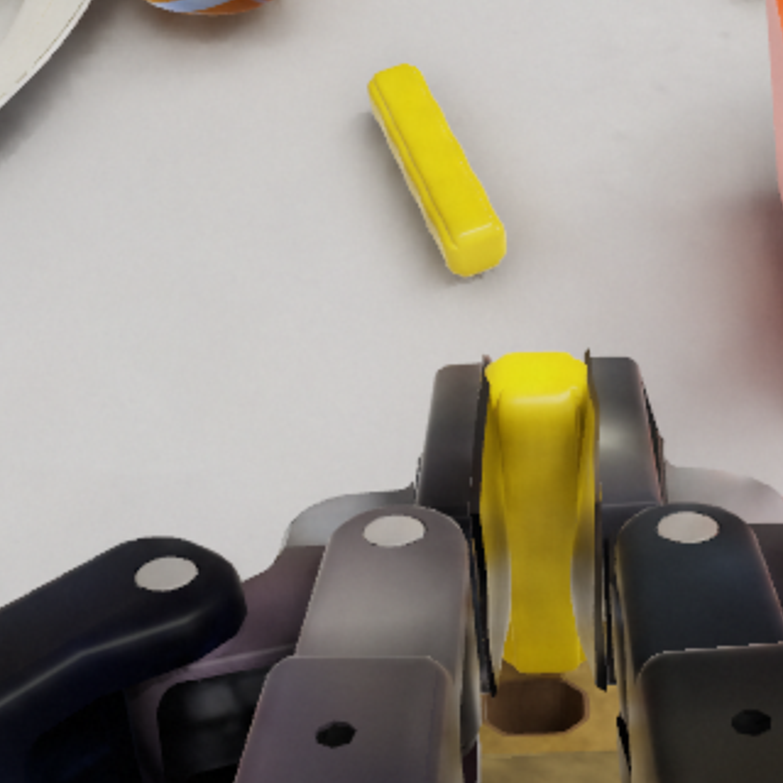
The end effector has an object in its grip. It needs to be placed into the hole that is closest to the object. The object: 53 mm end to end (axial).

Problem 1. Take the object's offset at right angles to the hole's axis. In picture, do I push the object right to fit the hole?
No
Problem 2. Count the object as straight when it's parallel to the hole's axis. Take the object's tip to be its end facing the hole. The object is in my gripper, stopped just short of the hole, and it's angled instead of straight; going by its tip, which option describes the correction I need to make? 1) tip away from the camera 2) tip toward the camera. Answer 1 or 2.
2
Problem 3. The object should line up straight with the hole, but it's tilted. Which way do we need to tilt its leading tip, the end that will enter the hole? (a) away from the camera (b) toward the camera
b
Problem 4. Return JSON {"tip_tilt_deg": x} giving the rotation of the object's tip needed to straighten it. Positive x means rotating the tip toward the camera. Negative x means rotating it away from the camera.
{"tip_tilt_deg": 17.8}
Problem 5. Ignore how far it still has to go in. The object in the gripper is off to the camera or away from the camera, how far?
Away from the camera, 9 mm.
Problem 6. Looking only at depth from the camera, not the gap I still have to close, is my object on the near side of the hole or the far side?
It's on the far side.
